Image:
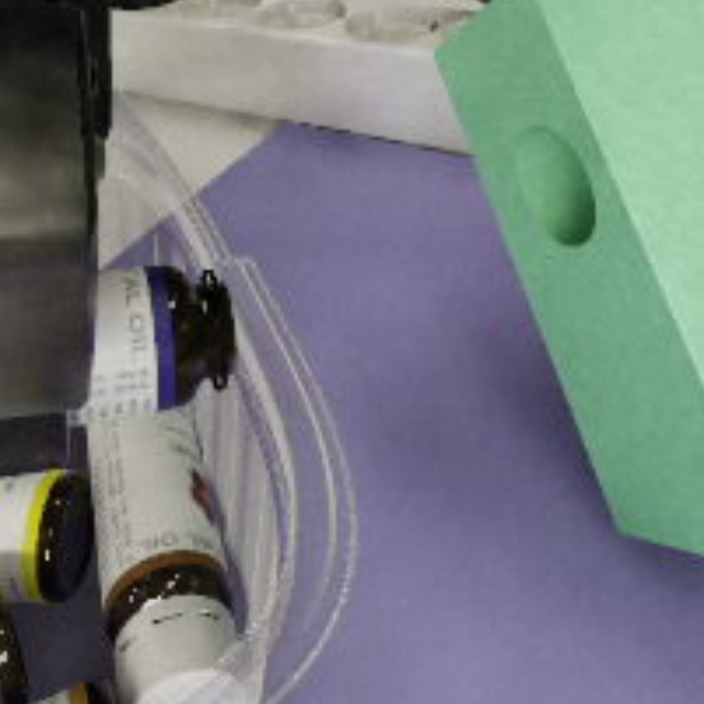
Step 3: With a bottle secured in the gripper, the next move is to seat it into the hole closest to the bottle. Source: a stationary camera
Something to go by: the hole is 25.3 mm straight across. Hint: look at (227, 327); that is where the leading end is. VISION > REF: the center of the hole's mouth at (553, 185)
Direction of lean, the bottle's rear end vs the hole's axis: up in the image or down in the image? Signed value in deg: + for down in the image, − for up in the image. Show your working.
Leading end at (227, 327)
20 mm back along its center line: (112, 343)
If it were straight, that would be at (116, 364)
The difference has a component of 21.5 px up in the image
At about 6.12 px/mm, that's 21.5 / 6.12 = 3.5 mm
Its rear end leans asin(3.5 / 20) = 10° that way, so its leading end points down in the image
Answer: -10
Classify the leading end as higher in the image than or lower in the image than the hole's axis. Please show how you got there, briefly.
Leading end at (227, 327), hole at (553, 185)
Gap along the axis ≈ 71.5 mm
Pushed straight in, it lands at (566, 213)
Its miss has a component of 30.1 px down in the image
Scale that way ≈ 5.19 px/mm
Offset = 30.1 / 5.19 = 5.8 mm
Answer: lower
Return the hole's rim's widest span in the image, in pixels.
129 px
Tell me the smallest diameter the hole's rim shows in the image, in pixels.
67 px
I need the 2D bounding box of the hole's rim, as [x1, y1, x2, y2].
[516, 124, 595, 246]
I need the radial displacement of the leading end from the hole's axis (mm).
5.8 mm
